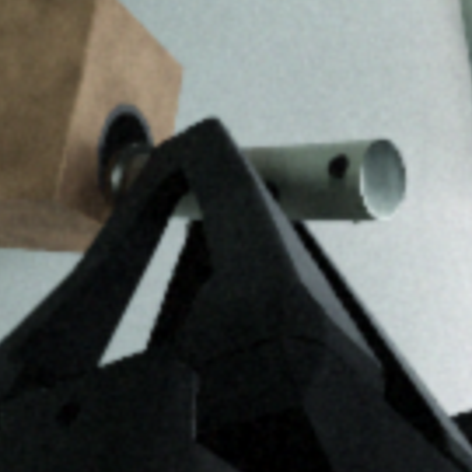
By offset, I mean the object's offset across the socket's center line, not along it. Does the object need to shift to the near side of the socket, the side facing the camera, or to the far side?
far

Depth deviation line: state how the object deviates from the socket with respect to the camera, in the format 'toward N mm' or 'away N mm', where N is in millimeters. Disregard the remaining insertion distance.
toward 2.7 mm

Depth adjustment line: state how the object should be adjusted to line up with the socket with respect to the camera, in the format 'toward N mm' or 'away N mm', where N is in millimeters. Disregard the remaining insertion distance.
away 2.7 mm

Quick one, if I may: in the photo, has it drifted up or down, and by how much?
Down, 5.0 mm

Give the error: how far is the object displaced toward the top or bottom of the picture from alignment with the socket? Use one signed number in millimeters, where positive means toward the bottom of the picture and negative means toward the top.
+5.0 mm

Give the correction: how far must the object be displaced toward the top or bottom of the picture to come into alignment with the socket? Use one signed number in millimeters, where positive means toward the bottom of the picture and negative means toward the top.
-5.0 mm

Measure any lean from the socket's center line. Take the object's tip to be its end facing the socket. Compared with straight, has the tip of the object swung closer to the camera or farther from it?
farther

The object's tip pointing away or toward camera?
away

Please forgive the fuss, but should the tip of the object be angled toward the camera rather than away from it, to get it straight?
Yes
